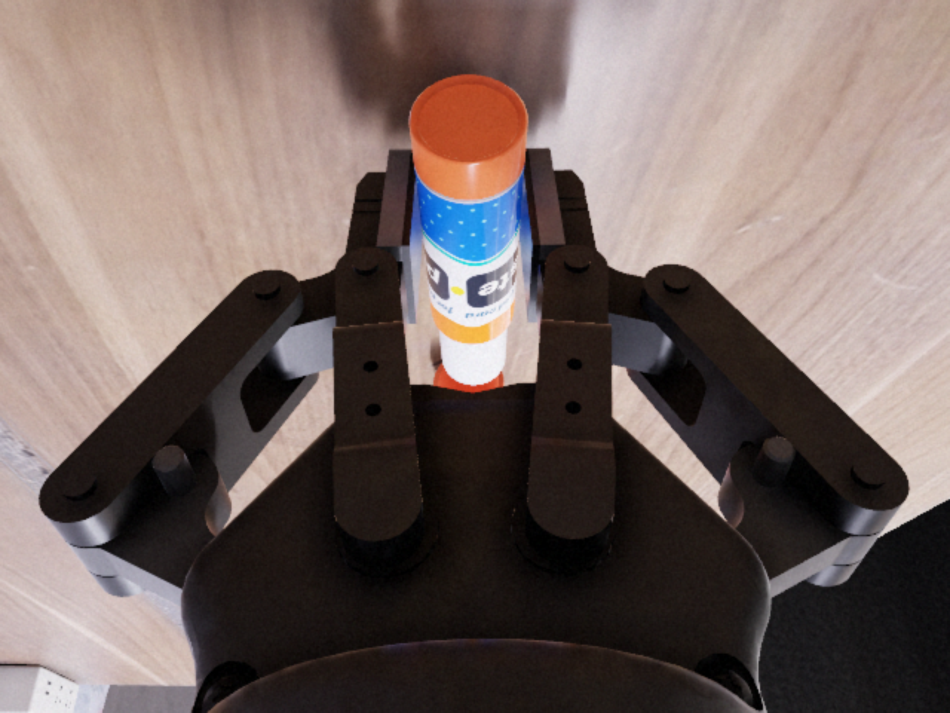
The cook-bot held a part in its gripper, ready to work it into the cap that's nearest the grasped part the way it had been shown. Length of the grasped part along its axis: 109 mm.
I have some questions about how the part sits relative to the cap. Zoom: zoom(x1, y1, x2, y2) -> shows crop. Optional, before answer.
zoom(290, 260, 600, 570)
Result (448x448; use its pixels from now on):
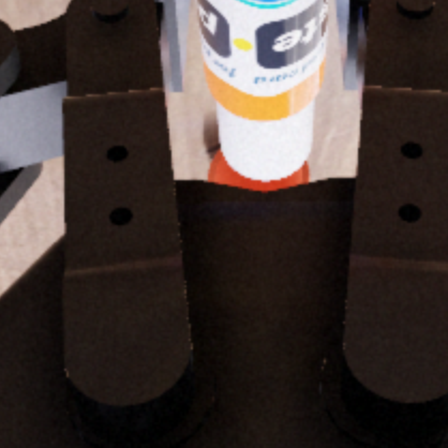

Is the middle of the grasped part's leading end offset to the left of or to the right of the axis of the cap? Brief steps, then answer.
Leading end at x=266, y=139, cap at x=258, y=175
Gap along the axis ≈ 24.0 mm
Pushed straight in, it lands at x=272, y=188
Its miss has a component of 12.2 px right
Scale that way ≈ 4.11 px/mm
Offset = 12.2 / 4.11 = 3.0 mm
Answer: Right

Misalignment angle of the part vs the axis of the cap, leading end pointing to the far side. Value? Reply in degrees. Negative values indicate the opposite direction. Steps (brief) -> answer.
If it were straight, the part would be seen about 30° from end-on
It's seen about 26° from end-on
Its back end leans 30 - 26 = 4° to the near side, so its leading end points to the far side
Answer: 4

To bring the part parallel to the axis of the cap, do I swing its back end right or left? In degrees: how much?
3° left

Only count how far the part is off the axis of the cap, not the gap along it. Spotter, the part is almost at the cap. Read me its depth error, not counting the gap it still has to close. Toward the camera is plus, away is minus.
+4.2 mm

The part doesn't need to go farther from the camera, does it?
Yes, it does.
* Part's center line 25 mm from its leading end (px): x=264, y=85
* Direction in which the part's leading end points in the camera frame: [0.01, 0.44, 0.90]
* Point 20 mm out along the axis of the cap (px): x=252, y=134
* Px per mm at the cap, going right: 4.1
